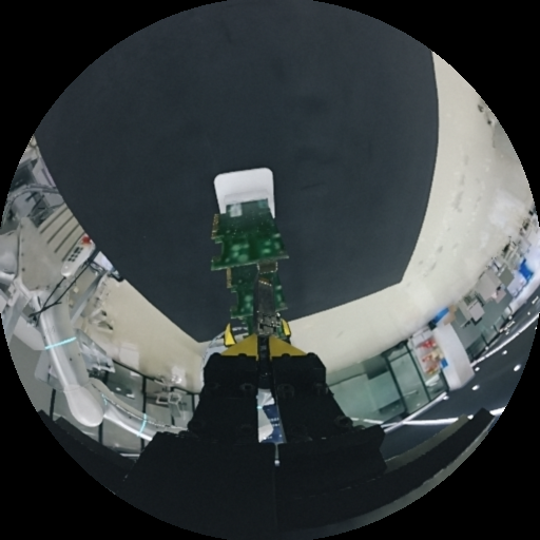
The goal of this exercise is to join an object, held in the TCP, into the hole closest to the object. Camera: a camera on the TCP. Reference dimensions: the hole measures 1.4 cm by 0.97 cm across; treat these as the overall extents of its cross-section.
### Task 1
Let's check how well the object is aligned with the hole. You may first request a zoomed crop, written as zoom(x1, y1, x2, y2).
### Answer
zoom(220, 240, 330, 350)
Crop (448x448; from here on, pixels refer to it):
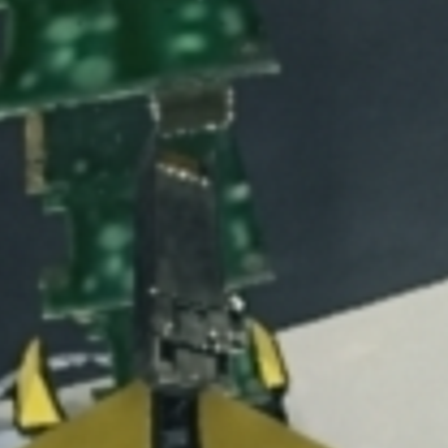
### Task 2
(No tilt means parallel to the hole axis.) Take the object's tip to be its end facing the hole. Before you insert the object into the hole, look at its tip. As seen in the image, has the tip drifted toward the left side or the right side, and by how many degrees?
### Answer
The right side, 7 degrees
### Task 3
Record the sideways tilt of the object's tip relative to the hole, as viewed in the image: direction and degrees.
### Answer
Right, 7°
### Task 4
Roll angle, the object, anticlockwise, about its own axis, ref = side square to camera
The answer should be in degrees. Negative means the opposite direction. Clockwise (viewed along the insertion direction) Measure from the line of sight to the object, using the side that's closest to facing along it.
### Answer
-26
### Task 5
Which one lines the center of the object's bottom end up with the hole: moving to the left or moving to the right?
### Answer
right
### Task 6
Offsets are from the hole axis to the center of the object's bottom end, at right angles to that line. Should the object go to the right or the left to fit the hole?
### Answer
It should go to the right.
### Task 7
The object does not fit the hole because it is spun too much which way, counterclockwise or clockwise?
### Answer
clockwise
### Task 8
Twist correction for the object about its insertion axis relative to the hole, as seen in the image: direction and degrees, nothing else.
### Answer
counterclockwise 30°
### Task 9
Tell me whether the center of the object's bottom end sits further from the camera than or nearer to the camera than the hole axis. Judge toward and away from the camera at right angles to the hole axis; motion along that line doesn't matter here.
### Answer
further
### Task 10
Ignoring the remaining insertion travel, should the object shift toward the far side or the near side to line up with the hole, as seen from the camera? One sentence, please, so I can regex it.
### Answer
It should shift toward the near side.
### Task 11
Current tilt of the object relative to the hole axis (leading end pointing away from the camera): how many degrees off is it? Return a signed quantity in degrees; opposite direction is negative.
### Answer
6
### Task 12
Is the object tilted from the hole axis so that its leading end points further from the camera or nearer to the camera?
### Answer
further
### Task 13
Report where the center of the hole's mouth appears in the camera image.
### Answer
x=193, y=111
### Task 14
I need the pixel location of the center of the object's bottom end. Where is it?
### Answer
x=175, y=151
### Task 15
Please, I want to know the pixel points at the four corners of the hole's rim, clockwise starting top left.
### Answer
x=156, y=99, x=227, y=87, x=229, y=123, x=161, y=134
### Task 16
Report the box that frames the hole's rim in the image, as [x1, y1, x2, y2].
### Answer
[156, 87, 229, 134]
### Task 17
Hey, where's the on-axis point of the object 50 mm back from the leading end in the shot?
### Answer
x=182, y=369
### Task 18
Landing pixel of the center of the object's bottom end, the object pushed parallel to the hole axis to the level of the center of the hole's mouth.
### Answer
x=172, y=134
